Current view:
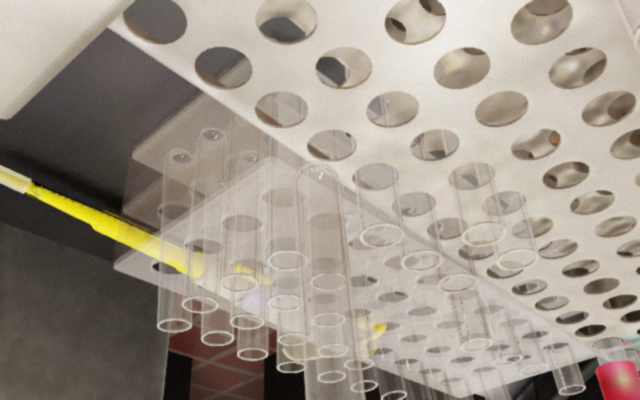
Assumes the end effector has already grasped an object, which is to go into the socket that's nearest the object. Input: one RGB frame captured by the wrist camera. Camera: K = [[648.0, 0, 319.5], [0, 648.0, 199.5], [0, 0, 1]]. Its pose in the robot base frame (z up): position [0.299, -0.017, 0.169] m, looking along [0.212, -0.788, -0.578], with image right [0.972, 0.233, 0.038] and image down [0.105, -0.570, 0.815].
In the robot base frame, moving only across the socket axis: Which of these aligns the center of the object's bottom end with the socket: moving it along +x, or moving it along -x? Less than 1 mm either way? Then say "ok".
+x

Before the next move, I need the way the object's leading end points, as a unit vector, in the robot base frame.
[-0.04, -0.01, -1.00]

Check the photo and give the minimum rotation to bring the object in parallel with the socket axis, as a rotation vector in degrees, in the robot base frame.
[0, -2, 0]

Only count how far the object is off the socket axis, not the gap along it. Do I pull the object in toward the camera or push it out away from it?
Push it out away from the camera, 3 mm.

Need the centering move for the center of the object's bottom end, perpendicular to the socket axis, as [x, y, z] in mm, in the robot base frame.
[5.3, -1.8, 0.0]

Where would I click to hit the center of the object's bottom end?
(314,166)

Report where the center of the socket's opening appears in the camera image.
(331,146)

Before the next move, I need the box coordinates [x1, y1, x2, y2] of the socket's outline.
[306, 129, 356, 161]

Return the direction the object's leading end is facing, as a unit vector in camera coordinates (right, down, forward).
[-0.08, -0.81, 0.58]

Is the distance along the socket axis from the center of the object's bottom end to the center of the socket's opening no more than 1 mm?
no

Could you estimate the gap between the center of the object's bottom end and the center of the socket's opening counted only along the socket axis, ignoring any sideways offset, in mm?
9

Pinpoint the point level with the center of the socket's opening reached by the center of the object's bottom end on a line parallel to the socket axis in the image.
(313,139)

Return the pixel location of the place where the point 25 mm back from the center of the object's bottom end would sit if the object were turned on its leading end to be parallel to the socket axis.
(318,254)
